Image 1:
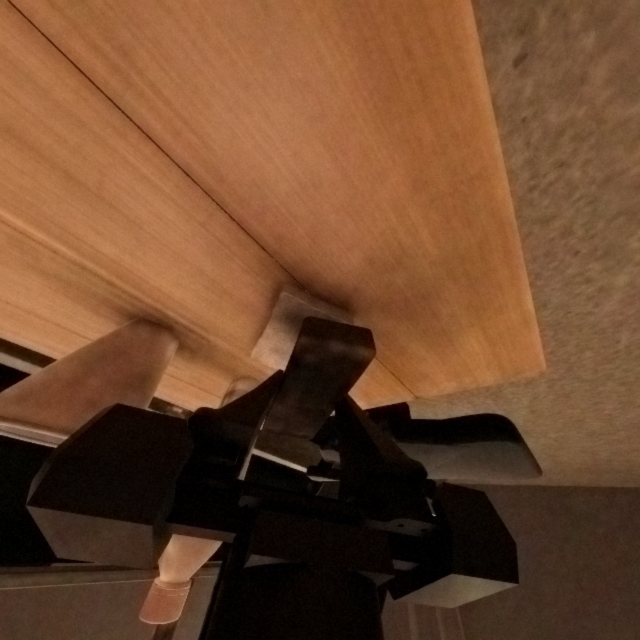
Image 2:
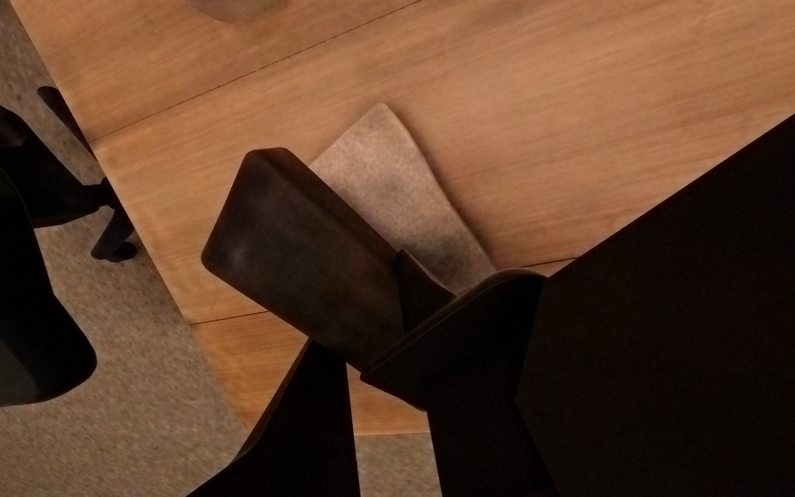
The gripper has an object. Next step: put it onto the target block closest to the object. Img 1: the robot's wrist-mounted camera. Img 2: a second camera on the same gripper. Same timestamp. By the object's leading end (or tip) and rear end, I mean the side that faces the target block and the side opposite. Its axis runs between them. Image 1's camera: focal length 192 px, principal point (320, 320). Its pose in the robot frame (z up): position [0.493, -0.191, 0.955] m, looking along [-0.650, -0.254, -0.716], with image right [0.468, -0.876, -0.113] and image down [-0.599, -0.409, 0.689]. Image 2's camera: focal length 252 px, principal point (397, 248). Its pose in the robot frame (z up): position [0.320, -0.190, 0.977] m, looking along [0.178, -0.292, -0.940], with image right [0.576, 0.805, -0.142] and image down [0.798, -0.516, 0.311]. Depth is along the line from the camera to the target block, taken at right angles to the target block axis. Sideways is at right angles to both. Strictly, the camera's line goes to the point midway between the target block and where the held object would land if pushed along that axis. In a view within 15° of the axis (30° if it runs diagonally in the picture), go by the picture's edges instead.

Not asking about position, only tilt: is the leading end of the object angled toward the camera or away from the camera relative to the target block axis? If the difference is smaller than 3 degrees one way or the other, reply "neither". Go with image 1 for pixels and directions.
Away
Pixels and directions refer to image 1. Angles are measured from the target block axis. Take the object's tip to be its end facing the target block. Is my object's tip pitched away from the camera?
Yes.
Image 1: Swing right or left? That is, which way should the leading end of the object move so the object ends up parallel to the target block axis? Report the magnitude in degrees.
Right, 1 degree
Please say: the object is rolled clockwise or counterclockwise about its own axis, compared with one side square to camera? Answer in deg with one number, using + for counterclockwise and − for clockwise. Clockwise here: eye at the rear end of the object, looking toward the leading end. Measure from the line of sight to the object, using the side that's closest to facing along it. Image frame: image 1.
-14
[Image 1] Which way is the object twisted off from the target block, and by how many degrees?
Counterclockwise, 8°
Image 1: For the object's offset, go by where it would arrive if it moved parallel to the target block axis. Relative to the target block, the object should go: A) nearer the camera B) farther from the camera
B
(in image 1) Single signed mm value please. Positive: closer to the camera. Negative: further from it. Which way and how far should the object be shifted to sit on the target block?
-6.0
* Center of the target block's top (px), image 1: (293, 346)
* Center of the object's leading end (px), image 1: (311, 375)
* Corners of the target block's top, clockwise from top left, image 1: (280, 292), (355, 328), (302, 379), (247, 360)
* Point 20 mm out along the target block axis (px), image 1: (289, 362)
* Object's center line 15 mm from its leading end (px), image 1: (309, 389)
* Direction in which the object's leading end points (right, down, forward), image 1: [0.06, -0.54, 0.84]
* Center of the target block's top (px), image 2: (393, 227)
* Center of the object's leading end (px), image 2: (367, 284)
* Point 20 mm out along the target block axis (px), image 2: (387, 236)
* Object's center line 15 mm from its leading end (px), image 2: (363, 303)
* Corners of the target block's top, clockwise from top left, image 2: (288, 180), (384, 96), (499, 274), (401, 326)
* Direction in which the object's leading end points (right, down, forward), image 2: [-0.01, -0.43, 0.90]
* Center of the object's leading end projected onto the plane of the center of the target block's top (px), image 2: (380, 261)
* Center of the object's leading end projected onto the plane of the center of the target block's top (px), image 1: (316, 347)
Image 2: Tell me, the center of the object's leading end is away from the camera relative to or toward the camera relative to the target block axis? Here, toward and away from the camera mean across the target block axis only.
Away
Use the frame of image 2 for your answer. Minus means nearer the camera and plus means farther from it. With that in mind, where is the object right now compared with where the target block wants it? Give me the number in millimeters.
+23.0 mm
